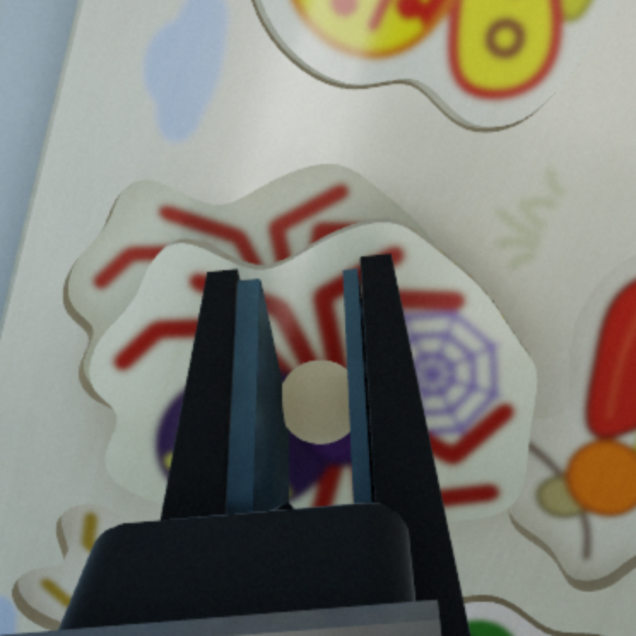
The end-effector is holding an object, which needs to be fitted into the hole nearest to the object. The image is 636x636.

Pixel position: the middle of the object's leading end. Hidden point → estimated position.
(312, 406)
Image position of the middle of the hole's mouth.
(265, 334)
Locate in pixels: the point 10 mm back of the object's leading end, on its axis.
(308, 429)
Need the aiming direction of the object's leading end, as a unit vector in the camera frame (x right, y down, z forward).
[0.04, -0.26, 0.97]
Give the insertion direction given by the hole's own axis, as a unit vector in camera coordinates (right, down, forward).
[0.07, -0.36, 0.93]
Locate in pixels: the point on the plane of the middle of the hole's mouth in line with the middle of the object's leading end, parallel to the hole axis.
(320, 359)
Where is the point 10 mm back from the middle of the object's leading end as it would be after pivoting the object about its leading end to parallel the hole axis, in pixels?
(307, 436)
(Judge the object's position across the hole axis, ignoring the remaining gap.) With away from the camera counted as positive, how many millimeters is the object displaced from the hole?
2.1 mm
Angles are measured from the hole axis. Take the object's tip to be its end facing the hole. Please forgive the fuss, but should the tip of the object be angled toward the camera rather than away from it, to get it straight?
Yes
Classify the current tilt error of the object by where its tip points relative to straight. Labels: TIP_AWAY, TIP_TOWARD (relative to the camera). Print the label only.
TIP_AWAY
